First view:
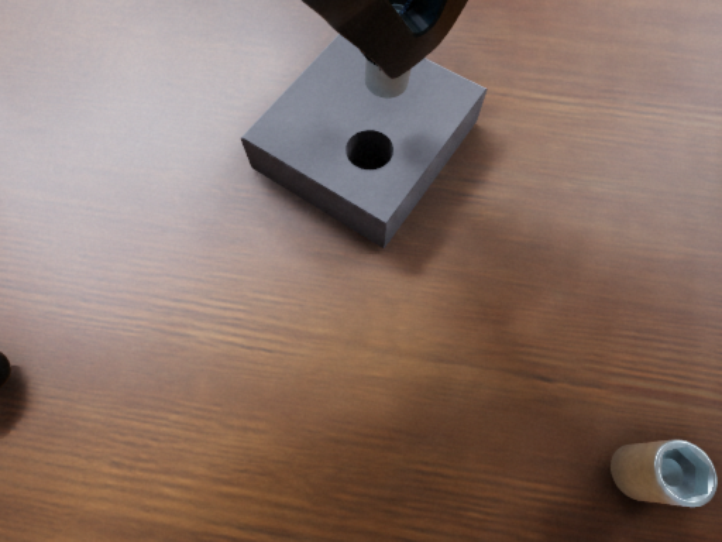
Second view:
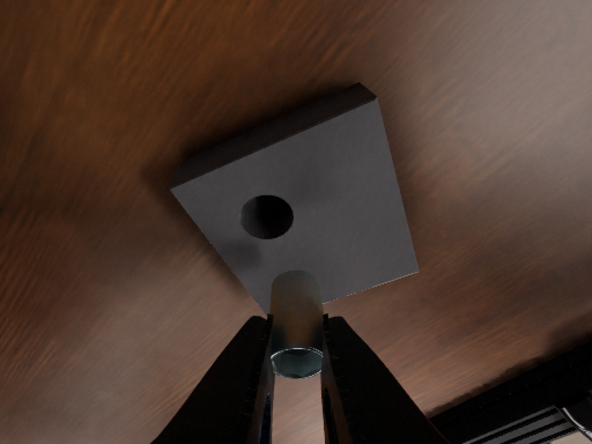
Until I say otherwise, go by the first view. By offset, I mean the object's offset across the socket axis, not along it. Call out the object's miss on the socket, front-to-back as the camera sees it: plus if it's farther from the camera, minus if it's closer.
+11 mm
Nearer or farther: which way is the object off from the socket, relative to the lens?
Farther
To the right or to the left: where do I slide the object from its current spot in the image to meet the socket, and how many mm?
To the left, 4 mm
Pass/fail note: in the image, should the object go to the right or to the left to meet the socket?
To the left
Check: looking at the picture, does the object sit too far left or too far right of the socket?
Too far right
